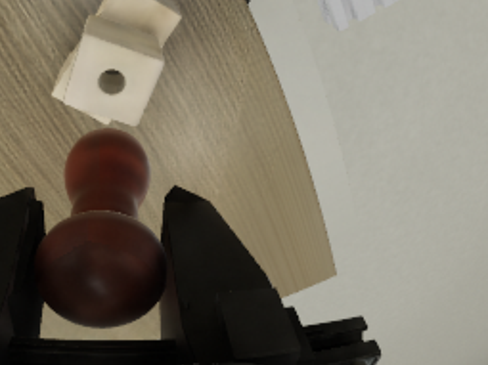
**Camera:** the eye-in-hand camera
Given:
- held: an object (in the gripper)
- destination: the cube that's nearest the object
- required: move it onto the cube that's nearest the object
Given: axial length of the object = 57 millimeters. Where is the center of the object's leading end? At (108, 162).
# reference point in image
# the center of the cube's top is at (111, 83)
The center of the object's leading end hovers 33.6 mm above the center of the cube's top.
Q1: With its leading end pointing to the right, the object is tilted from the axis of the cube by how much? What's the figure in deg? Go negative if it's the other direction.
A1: 0
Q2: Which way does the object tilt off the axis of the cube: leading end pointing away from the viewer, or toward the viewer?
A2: Away
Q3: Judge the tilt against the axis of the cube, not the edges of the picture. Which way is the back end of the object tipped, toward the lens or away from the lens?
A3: Toward the lens
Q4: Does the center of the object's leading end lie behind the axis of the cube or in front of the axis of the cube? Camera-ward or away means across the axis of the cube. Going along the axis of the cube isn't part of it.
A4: Behind
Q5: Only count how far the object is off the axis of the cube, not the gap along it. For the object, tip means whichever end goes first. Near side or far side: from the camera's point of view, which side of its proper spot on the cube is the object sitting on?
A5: Far side
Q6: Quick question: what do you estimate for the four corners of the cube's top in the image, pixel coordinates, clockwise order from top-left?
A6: (83, 33), (166, 62), (137, 128), (59, 103)
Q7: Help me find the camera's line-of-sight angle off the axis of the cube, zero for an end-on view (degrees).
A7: 24°
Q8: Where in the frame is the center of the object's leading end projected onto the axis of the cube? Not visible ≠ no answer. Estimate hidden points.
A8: (108, 131)
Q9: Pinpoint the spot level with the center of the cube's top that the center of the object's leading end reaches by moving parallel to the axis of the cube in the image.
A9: (111, 110)
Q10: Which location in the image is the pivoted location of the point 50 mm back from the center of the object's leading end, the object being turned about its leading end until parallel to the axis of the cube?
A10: (98, 299)
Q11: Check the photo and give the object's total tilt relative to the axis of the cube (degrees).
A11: 6°
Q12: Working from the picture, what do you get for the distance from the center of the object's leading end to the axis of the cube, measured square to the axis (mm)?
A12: 11 mm
